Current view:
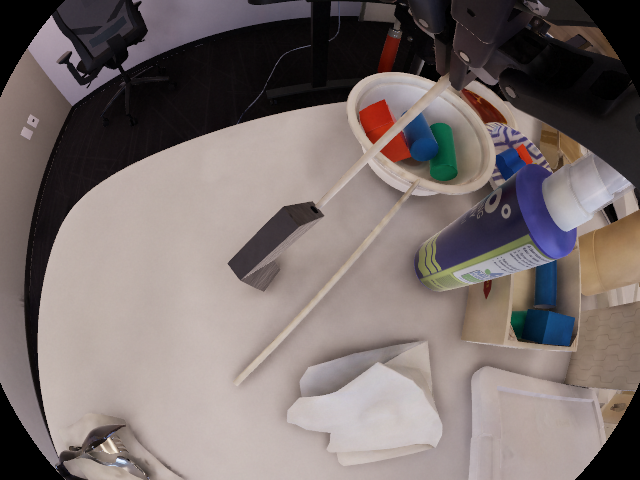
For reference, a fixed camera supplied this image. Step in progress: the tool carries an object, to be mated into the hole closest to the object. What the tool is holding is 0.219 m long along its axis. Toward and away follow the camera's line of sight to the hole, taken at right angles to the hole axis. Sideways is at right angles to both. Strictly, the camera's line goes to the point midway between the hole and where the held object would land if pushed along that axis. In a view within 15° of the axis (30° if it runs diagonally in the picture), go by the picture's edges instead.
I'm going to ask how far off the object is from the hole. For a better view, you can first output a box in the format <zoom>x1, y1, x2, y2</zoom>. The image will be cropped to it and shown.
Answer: <zoom>270, 160, 370, 260</zoom>
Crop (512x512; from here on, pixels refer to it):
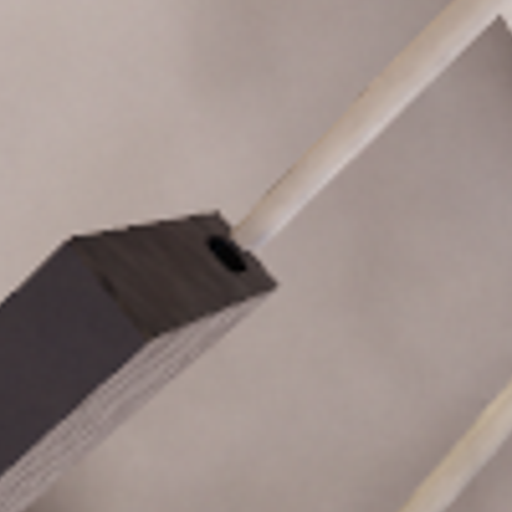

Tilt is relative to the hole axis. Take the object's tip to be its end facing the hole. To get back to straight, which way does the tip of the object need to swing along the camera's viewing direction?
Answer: Toward the camera

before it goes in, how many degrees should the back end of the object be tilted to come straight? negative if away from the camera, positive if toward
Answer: -14°

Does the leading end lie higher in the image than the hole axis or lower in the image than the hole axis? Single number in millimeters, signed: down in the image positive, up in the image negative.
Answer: 0
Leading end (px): (247, 239)
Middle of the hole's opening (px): (226, 254)
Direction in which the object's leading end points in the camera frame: [-0.60, 0.55, 0.57]
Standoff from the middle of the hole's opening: 3 mm
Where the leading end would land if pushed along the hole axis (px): (227, 257)
